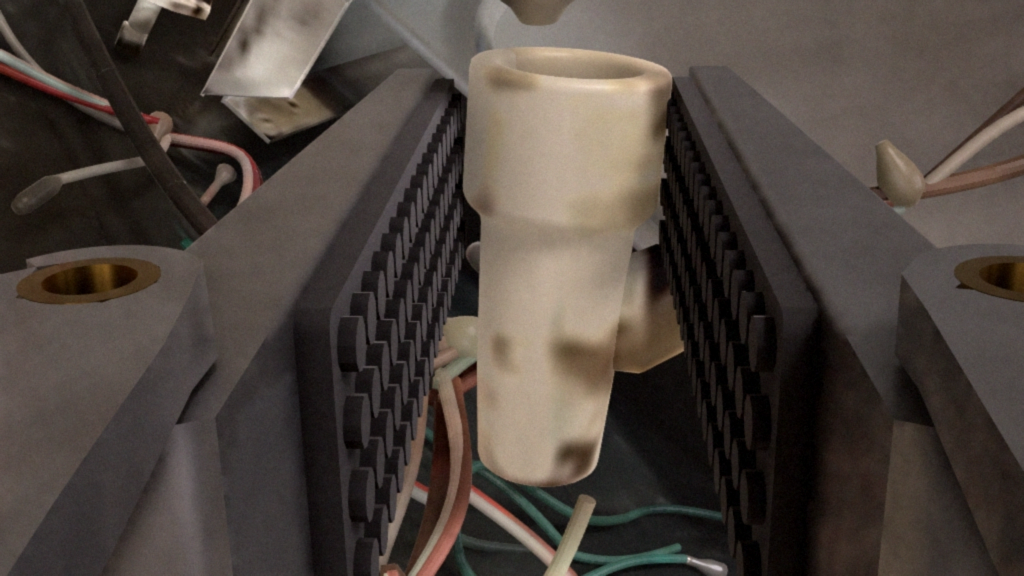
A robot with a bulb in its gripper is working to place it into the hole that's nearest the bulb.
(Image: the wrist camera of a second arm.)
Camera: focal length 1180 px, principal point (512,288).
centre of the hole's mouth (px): (571,63)
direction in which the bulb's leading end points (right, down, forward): [0.03, 0.87, 0.50]
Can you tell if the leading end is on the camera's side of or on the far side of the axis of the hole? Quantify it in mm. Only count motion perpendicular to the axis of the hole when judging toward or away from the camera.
4.2 mm to the camera's side
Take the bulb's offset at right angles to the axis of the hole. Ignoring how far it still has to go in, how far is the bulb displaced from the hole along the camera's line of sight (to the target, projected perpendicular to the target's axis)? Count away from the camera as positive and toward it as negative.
-4.2 mm
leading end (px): (538,21)
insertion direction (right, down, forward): [-0.07, 0.93, 0.35]
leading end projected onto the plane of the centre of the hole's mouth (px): (535,67)
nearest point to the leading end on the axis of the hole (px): (575,18)
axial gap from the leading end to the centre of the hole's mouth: 4.6 mm
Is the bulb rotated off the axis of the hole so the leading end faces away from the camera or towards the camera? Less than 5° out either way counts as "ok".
away
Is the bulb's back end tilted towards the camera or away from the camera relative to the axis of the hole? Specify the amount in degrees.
9° towards
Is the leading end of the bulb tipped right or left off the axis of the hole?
right
